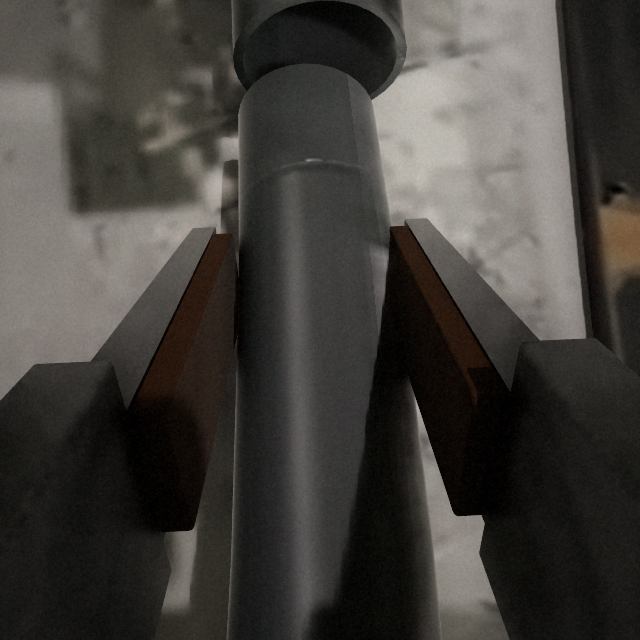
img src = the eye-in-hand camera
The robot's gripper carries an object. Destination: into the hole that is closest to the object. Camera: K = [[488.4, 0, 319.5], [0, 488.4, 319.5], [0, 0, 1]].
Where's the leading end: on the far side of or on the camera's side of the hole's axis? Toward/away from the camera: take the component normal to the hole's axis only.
far side
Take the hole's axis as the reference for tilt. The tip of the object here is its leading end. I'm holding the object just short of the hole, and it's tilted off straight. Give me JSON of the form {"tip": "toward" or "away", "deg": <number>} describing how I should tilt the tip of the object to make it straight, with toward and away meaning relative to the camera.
{"tip": "toward", "deg": 13.5}
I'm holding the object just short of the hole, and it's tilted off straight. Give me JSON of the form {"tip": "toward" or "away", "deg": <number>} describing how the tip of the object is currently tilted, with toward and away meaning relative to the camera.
{"tip": "away", "deg": 13.5}
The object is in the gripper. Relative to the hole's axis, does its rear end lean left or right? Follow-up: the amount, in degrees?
left, 0.6 degrees
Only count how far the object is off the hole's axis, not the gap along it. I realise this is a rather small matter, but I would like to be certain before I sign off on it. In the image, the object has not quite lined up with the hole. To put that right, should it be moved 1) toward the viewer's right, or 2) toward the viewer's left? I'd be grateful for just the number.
1
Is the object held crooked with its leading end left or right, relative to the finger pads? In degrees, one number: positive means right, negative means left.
0.3
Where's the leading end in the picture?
[306, 123]
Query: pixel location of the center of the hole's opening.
[319, 61]
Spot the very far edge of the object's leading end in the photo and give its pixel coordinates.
[310, 169]
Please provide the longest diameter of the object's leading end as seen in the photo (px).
136 px
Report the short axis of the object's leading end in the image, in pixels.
106 px
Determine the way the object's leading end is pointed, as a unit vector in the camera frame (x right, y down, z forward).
[-0.04, -0.91, 0.40]
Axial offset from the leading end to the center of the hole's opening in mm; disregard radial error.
9.4 mm
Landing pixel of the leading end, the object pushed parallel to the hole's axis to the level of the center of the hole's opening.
[304, 80]
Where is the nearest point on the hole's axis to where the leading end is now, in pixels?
[322, 106]
